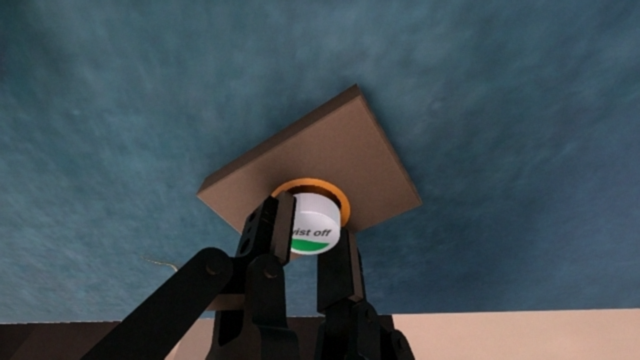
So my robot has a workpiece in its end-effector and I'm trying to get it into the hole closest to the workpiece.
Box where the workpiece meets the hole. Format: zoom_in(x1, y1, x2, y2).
zoom_in(250, 150, 370, 270)
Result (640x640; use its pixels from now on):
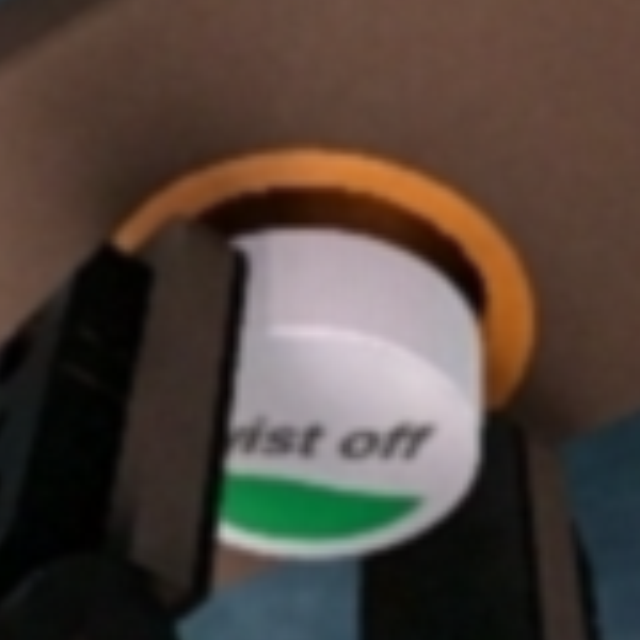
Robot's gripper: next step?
Tilt the workpiece's back end 4° to the near side, pivoting on its leading end. Then slide it straight in.
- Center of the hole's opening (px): (312, 330)
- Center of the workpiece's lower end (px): (310, 354)
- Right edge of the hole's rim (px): (492, 341)
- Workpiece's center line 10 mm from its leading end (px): (305, 435)
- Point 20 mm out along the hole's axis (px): (302, 485)
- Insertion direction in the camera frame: [0.01, -0.58, 0.81]
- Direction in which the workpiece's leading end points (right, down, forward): [0.01, -0.64, 0.77]
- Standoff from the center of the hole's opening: 4 mm
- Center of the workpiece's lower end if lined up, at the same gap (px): (311, 355)
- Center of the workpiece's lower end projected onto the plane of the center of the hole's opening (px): (311, 329)
